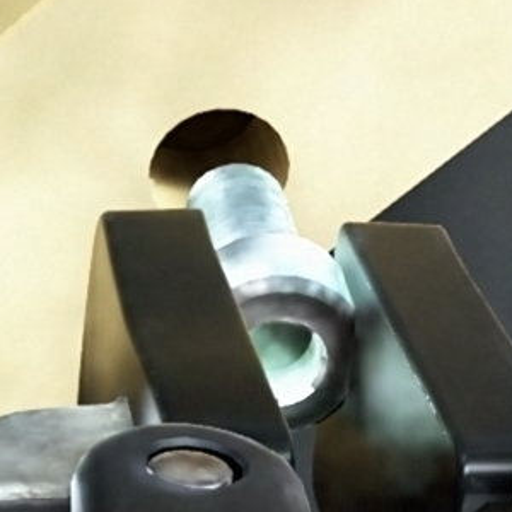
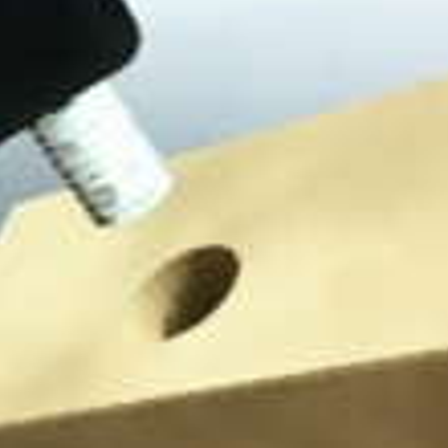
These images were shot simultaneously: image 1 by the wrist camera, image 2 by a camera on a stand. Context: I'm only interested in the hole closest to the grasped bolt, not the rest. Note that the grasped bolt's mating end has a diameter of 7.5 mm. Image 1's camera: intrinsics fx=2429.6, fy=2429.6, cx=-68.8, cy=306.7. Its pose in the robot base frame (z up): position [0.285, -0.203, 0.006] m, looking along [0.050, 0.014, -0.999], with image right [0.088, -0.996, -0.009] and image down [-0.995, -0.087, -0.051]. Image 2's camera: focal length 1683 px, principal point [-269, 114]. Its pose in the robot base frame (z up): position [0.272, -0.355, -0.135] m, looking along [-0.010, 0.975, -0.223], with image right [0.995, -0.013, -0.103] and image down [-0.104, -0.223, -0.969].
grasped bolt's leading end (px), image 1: [235, 209]
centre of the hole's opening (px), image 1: [219, 171]
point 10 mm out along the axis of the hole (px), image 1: [237, 234]
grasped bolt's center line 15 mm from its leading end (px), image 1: [260, 301]
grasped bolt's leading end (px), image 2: [131, 196]
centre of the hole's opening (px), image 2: [180, 293]
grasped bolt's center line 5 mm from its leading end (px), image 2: [98, 150]
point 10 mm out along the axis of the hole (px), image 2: [111, 209]
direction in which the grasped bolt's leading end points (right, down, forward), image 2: [0.59, 0.77, 0.25]
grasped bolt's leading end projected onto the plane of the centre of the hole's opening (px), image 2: [197, 277]
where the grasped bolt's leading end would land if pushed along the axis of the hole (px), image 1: [217, 149]
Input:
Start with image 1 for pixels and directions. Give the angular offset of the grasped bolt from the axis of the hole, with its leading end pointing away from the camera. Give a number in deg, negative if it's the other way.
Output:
5
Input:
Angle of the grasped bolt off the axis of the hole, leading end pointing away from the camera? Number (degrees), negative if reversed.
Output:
5
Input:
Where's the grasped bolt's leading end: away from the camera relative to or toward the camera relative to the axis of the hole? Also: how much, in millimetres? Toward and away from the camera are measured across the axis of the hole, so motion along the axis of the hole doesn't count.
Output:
2 mm toward
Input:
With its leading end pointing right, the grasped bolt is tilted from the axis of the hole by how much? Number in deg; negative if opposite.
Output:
0
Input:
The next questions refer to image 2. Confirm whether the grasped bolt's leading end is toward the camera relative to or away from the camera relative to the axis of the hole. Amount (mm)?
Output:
0 mm
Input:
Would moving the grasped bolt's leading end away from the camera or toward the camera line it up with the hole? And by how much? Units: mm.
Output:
0 mm
